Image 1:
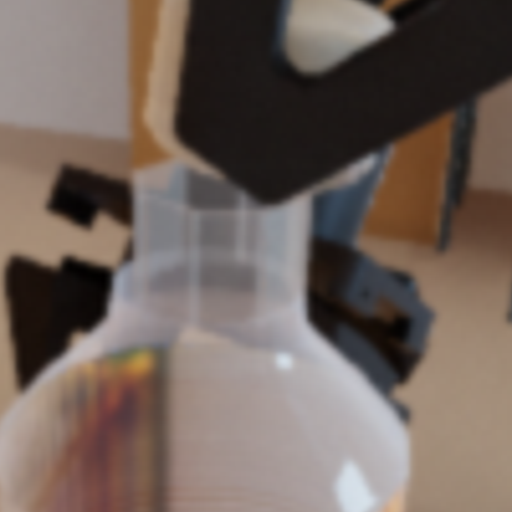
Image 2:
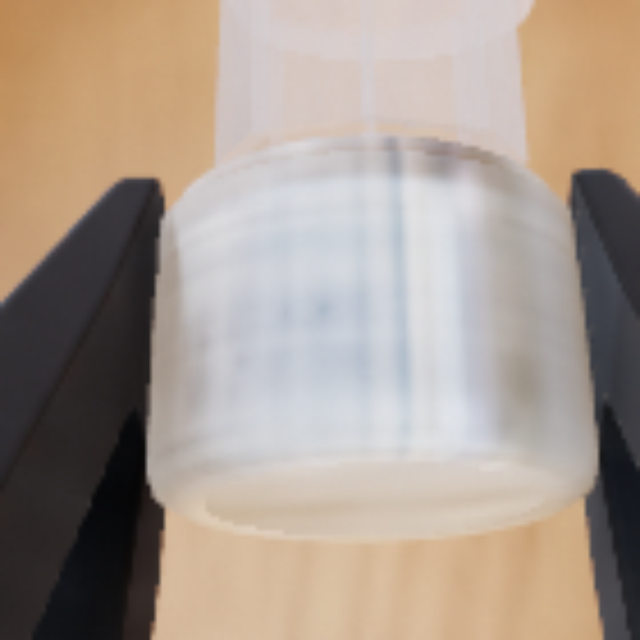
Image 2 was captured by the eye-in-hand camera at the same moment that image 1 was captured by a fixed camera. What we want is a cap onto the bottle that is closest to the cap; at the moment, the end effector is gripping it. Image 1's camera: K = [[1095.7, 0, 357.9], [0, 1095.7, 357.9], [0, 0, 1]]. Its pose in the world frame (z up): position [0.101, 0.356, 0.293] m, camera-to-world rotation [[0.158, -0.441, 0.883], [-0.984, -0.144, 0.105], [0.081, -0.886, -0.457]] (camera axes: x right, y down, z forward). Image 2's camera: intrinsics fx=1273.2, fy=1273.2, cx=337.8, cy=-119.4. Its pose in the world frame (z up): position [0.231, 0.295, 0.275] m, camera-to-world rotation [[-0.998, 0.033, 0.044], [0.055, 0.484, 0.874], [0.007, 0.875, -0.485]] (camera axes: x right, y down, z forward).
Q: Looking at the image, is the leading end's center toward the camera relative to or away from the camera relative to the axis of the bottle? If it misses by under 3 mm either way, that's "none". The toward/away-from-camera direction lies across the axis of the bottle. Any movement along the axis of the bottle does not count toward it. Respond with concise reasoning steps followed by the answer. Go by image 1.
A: Image 1: leading end at (258, 151), bottle at (221, 183)
Image 2: leading end at (365, 211), bottle at (370, 165)
Let g be the gap along the axis, d the offset away from image 1's camera, and s the offset to the right in image 1
s ≈ 4.7 mm
In image 1 it looks 4.2 mm out along the axis: 0.95 g + 0.32 d - 0.01 s = 4.2
In image 2 it looks -0.4 mm across the axis (right is positive): -0.96 d - 0.27 s = -0.4
Solving: g = 4.8 mm, d = -0.9 mm
Final answer: none

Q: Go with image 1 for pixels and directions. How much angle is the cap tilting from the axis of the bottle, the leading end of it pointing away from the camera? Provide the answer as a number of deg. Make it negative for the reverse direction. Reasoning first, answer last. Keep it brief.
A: If it were straight, the cap would be seen about 73° from end-on
It's seen about 71° from end-on
Its tail end leans 73 - 71 = 2° toward the camera, so its leading end points away from the camera
Final answer: 2

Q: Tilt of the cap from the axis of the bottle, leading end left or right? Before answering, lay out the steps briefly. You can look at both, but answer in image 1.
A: Leading end at (258, 151)
10 mm back along its center line: (272, 75)
If it were straight, that would be at (262, 73)
The difference has a component of 10.9 px right
At about 8.12 px/mm, that's 10.9 / 8.12 = 1.3 mm
Its tail end leans asin(1.3 / 10) = 7° that way, so its leading end points left
Final answer: Left

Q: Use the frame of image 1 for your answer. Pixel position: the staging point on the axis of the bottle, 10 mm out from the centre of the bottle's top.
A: (222, 107)

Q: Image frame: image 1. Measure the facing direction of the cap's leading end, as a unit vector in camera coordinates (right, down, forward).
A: [-0.22, 0.85, 0.48]

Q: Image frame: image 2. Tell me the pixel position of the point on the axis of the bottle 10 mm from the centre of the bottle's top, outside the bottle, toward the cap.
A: (372, 299)

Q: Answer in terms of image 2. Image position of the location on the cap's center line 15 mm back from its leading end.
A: (371, 431)

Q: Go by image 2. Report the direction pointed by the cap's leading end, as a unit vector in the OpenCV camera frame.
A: [-0.01, -0.80, 0.60]

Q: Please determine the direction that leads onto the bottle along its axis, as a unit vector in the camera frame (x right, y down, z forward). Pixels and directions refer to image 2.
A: [-0.01, -0.87, 0.48]

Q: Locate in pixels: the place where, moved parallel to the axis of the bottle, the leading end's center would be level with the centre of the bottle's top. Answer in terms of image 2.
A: (364, 147)

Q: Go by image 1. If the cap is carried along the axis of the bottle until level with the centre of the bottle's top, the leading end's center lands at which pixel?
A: (257, 187)

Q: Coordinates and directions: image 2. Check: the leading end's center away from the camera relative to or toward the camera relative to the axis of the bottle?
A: Toward

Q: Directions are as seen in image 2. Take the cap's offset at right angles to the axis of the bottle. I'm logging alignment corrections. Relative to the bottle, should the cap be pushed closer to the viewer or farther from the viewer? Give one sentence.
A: It should be pushed farther from the viewer.
